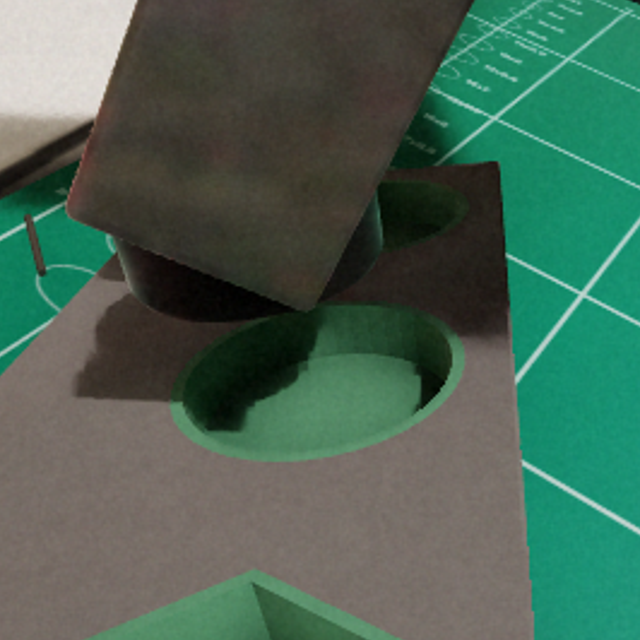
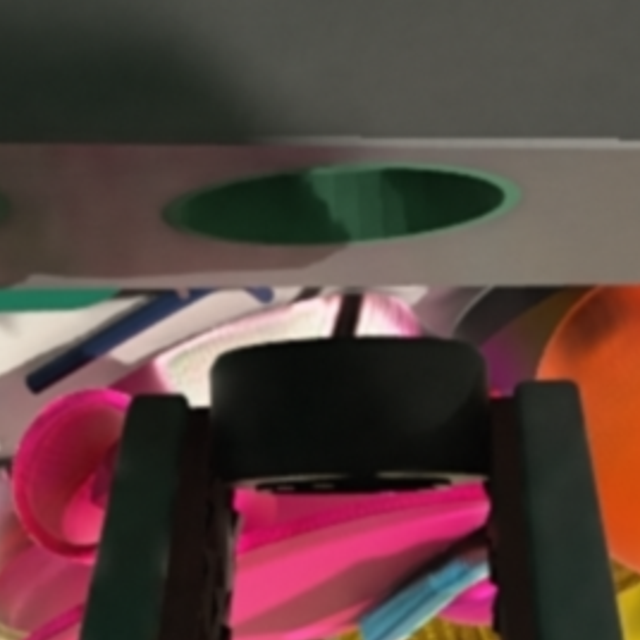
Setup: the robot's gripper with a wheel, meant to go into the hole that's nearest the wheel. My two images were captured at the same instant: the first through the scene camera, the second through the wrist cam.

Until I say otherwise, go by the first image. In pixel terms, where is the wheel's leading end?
(260, 266)

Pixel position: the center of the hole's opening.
(318, 368)

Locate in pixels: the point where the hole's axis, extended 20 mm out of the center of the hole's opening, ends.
(278, 183)

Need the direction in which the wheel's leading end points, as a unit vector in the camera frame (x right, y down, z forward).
[0.10, 0.82, 0.57]

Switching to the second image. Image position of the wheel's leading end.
(346, 354)

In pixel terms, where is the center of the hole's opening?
(339, 209)

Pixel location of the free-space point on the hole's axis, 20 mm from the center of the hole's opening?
(354, 439)

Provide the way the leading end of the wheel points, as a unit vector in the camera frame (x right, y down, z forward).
[-0.02, -0.96, 0.27]

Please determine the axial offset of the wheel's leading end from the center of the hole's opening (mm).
12.4

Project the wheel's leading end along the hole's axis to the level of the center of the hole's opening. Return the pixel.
(338, 217)

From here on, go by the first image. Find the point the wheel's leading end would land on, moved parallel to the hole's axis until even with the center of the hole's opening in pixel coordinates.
(286, 373)

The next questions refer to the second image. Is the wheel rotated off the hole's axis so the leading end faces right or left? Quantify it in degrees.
1 degree right

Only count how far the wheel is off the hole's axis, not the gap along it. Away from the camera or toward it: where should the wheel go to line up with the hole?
Toward it
